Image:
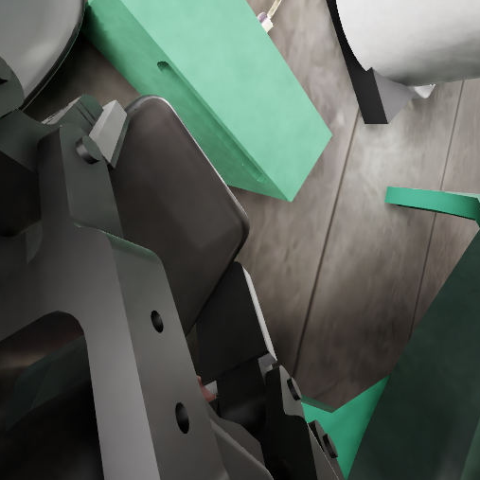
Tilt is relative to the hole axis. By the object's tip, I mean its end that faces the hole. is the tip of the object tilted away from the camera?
yes
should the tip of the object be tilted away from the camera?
no
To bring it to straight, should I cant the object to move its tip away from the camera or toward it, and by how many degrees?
Tip toward the camera, 12.4°
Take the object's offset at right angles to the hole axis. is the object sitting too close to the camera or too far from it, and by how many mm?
too close to the camera, 5.0 mm
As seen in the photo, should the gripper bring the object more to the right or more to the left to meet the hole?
It should bring it more to the left.
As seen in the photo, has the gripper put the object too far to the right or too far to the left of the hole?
It has put it too far to the right.
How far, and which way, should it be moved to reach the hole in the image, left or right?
4.5 mm left
